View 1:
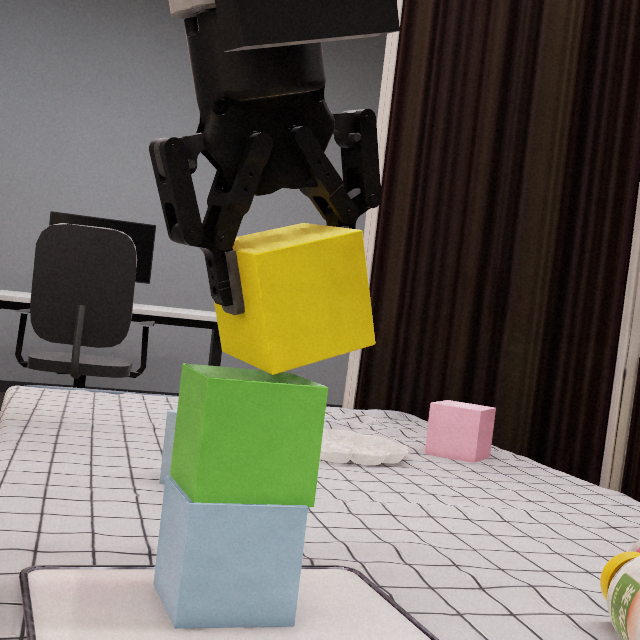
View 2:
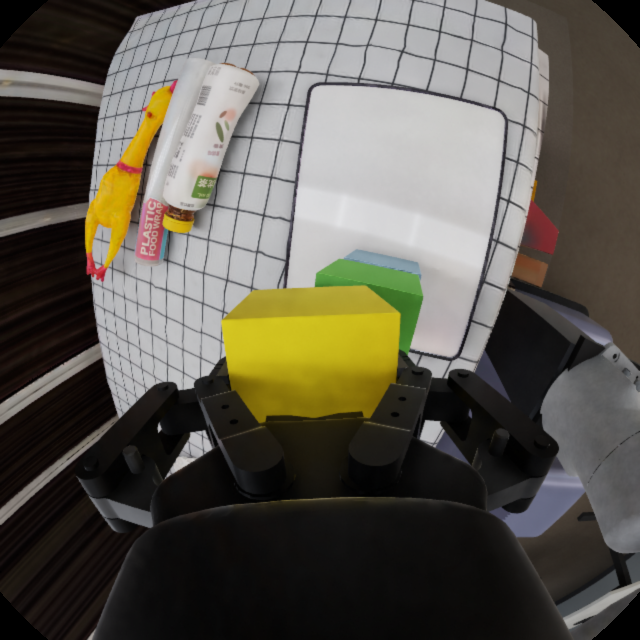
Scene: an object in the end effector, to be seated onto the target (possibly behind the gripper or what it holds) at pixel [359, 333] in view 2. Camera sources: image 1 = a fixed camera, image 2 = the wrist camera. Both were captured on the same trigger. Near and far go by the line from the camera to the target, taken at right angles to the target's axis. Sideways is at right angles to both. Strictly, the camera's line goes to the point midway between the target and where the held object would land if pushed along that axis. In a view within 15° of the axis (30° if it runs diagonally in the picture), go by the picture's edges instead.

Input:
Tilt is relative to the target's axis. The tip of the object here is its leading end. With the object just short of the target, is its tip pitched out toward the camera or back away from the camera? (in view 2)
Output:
Back away from the camera

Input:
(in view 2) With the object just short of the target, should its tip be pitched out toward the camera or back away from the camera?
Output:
Out toward the camera

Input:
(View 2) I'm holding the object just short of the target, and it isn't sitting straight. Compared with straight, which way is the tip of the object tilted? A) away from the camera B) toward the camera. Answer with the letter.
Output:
A

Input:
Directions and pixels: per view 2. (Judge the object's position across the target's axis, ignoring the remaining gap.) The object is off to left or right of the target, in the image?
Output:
Left

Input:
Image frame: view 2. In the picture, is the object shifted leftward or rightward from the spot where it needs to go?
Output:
It's shifted leftward.

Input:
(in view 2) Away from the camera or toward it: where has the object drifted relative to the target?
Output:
Away from it

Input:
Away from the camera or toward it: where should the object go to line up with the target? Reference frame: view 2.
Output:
Toward it

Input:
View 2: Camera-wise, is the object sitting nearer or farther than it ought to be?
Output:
farther

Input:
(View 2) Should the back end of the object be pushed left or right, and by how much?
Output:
Left, 14°

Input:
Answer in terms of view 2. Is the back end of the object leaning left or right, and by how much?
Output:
Right, 14°

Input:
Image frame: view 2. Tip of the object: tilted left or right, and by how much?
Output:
Left by 14°

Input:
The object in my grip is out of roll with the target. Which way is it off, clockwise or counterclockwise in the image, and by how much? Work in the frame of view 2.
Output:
Counterclockwise, by 10°.

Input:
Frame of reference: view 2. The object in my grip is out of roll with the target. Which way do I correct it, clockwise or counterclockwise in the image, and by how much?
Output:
Clockwise, by 10°.
